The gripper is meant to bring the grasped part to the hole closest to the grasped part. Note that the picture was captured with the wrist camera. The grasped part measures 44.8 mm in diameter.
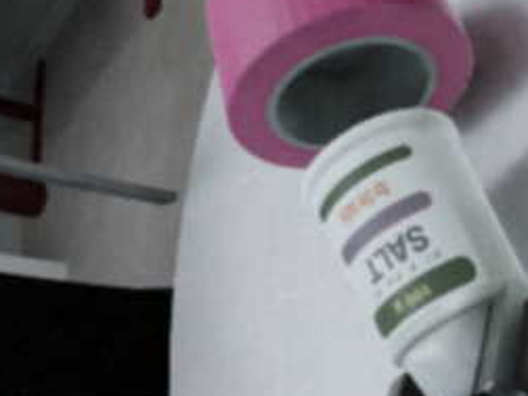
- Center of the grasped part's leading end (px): [378, 161]
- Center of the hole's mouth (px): [354, 98]
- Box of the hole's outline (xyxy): [276, 43, 428, 145]
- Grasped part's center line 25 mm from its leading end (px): [419, 239]
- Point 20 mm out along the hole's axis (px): [374, 155]
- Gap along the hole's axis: 22.7 mm
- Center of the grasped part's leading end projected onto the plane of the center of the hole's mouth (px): [354, 96]

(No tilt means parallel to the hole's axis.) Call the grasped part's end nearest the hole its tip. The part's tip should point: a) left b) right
b

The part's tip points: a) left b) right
a

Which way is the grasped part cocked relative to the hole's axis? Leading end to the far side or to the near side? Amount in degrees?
1° to the near side

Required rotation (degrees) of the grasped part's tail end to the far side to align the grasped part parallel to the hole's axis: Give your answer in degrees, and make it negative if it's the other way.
-1

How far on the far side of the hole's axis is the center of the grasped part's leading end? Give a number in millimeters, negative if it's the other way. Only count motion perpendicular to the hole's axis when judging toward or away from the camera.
-0.7
